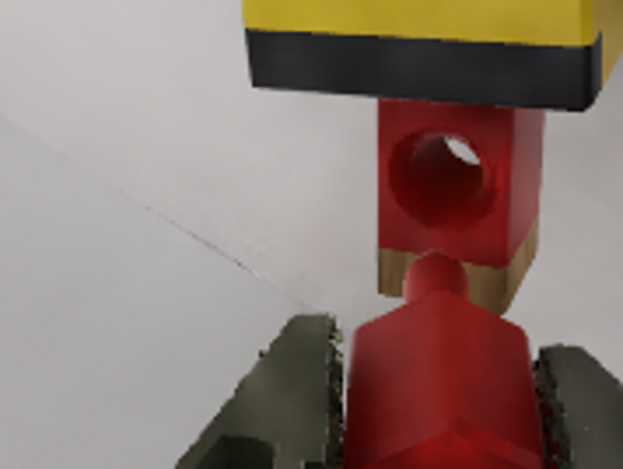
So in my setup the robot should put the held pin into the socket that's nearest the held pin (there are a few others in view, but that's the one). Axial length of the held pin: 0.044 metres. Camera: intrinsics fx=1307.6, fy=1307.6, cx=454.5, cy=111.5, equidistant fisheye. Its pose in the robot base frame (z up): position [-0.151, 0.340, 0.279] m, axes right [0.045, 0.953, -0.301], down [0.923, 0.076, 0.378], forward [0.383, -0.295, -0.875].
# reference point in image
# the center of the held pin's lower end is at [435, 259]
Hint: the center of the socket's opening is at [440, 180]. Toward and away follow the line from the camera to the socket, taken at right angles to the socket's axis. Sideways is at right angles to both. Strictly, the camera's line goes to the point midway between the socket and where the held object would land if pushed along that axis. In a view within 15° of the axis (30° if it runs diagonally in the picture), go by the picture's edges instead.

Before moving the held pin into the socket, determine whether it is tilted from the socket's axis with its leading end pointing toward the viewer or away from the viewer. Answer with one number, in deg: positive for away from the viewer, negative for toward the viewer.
+11
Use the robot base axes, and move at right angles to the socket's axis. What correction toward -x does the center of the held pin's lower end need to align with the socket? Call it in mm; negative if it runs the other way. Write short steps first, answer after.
Move to the right ≈ -4.6 mm, along [0.55, 0.84, 0.00]
Move away from the viewer ≈ -6.9 mm, along [0.84, -0.55, 0.00]
x: -4.6 × 0.55 + -6.9 × 0.84 = -8.3 mm
=> +8.3
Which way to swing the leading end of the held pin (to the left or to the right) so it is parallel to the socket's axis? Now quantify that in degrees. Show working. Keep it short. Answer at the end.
Leading end at [435, 259]
30 mm back along its center line: [440, 416]
If it were straight, that would be at [334, 411]
The difference has a component of 88.6 px to the right
At about 10.81 px/mm, that's 88.6 / 10.81 = 8.2 mm
Its tail end leans asin(8.2 / 30) = 16° that way, so its leading end points to the left
=> right, 16°
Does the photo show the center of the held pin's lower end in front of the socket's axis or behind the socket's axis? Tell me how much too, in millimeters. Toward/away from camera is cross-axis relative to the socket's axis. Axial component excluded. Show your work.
Leading end at [435, 259], socket at [440, 180]
Gap along the axis ≈ 3.4 mm
Pushed straight in, it lands at [445, 245]
Its miss has a component of 51.2 px away from the viewer
Scale that way ≈ 7.47 px/mm
Offset = 51.2 / 7.47 = 6.9 mm
=> behind, 6.9 mm
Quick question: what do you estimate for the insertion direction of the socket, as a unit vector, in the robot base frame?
[0.00, 0.00, -1.00]
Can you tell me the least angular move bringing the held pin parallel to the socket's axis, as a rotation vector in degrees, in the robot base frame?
[19, 0, 0]
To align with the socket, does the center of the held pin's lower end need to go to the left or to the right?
left
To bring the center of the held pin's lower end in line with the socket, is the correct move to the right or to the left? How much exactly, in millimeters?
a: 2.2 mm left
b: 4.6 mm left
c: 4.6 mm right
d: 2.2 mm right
b
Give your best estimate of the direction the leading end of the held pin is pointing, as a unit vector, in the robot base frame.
[0.00, -0.33, -0.94]
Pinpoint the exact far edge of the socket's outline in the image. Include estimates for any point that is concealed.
[416, 216]
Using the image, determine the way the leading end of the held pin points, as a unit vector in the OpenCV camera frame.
[-0.03, -0.38, 0.92]
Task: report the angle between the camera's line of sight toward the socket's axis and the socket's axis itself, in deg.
32°
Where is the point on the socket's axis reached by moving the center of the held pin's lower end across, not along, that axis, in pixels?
[431, 193]
